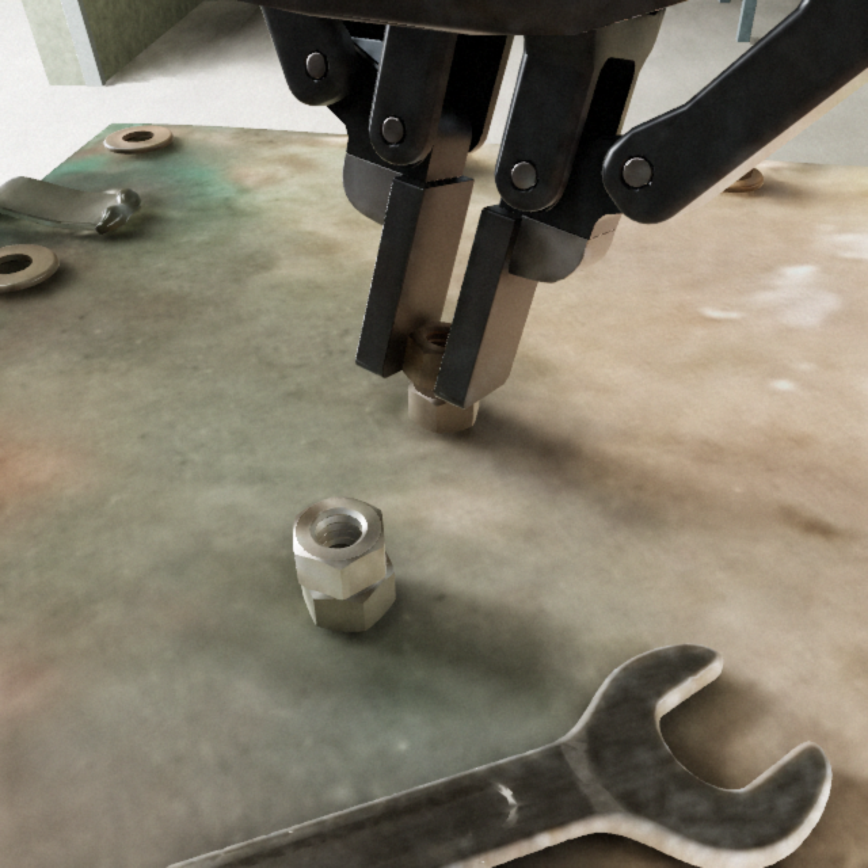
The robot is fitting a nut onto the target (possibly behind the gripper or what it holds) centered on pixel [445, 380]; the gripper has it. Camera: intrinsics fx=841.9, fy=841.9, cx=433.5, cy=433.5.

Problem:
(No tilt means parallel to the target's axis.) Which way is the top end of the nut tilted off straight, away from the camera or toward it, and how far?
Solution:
Away from the camera, 7 degrees
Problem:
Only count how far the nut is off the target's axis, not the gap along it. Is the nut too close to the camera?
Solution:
Yes.
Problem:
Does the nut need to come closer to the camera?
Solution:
No.
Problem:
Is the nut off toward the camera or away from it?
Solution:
toward
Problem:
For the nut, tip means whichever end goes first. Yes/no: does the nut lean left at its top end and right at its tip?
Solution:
no
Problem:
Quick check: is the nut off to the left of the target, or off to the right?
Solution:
It's off to the left.
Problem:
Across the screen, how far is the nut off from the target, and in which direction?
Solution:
2 mm to the left
